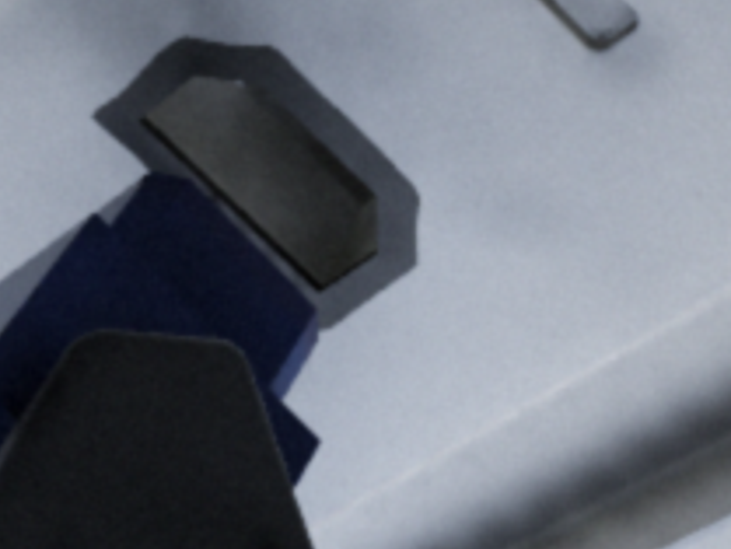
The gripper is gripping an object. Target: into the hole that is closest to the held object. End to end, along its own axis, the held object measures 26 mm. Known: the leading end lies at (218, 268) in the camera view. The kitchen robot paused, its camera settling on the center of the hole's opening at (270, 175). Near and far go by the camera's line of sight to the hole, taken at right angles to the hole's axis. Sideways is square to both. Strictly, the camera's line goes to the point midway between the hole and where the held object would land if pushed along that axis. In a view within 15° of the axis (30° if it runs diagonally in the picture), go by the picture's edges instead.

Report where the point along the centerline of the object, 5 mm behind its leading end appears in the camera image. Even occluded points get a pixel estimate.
(188, 312)
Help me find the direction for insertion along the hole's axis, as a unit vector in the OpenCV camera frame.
[0.36, -0.58, 0.73]
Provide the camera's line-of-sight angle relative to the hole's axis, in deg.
39°
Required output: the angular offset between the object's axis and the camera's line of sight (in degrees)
46°
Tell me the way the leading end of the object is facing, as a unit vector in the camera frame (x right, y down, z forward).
[0.43, -0.59, 0.68]
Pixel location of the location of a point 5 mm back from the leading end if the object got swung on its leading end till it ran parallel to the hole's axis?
(193, 312)
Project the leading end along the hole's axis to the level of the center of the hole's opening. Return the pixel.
(262, 189)
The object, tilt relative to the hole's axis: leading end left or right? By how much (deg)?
right, 4°
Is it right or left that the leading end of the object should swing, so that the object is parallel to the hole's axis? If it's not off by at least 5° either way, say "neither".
neither
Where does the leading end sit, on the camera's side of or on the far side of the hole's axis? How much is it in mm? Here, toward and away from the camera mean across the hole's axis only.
far side, 2 mm
